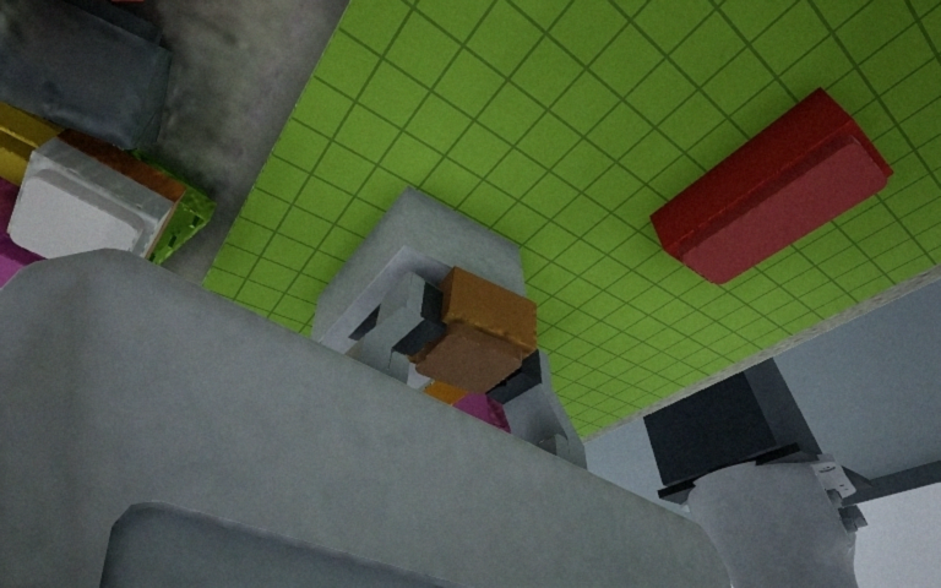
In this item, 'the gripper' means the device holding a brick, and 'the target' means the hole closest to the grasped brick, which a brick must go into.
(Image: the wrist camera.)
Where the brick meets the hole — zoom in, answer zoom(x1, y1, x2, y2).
zoom(280, 50, 760, 530)
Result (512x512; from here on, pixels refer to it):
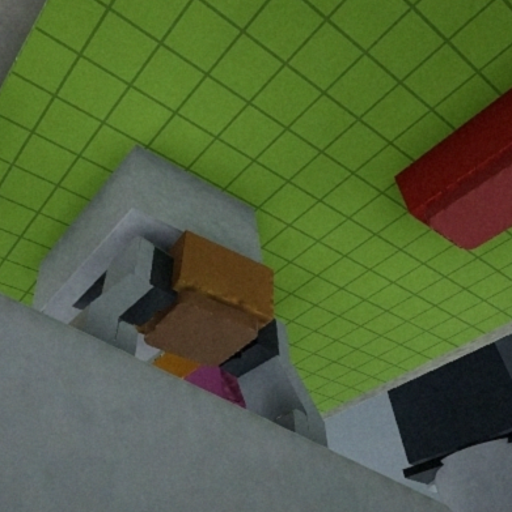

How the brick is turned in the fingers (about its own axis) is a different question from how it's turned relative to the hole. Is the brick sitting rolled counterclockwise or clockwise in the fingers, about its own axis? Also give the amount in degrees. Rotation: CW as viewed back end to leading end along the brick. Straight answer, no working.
Counterclockwise, 10 deg

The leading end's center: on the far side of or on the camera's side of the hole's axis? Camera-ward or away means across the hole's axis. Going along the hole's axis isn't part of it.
Camera's side

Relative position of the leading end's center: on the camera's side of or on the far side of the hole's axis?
Camera's side

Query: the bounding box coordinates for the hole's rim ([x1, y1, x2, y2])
[71, 255, 204, 334]

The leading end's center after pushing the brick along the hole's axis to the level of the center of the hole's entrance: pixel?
[204, 266]

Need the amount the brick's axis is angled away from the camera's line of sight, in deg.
51 deg

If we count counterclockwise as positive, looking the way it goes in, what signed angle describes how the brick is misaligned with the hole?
7°

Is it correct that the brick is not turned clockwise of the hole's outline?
Yes

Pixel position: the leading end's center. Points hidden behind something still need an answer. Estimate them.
[205, 276]

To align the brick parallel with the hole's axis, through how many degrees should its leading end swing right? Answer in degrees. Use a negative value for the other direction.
-7

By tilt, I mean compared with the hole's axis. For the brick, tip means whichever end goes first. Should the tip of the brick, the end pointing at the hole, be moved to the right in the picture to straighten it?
No

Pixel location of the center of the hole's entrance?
[137, 298]

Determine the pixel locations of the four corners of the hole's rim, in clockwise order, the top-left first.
[120, 255], [204, 290], [151, 334], [71, 306]

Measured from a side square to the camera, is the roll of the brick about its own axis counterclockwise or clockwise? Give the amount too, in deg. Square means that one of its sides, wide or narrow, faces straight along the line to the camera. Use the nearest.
Clockwise, 27 deg
